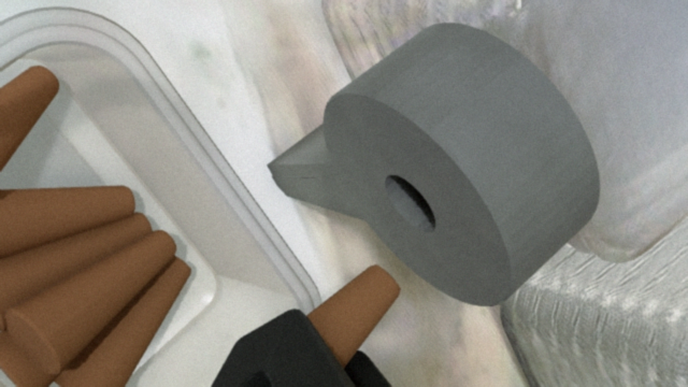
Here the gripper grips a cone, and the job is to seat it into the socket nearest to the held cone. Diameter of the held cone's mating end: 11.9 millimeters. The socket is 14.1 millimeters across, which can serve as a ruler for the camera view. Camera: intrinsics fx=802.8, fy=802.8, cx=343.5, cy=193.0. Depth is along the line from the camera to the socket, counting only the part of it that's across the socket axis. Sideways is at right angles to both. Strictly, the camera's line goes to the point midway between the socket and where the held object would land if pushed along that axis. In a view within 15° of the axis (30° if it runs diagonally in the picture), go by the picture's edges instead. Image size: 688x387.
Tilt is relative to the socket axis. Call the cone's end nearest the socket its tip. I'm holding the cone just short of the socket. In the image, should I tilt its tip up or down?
Down

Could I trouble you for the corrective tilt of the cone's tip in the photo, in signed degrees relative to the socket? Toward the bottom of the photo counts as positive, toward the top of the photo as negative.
+5°

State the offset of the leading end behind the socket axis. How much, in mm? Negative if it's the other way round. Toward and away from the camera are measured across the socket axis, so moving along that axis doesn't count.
-2.2

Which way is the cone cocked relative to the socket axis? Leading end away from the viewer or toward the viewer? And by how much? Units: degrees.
toward, 12 degrees

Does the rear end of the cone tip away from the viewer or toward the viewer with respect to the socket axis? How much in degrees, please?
away, 12 degrees
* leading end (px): (389, 275)
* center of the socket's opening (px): (409, 204)
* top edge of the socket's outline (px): (386, 176)
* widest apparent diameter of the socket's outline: 71 px
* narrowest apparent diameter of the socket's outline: 29 px
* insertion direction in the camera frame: [0.73, -0.58, 0.35]
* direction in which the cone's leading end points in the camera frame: [0.71, -0.69, 0.16]
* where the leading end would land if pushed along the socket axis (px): (439, 232)
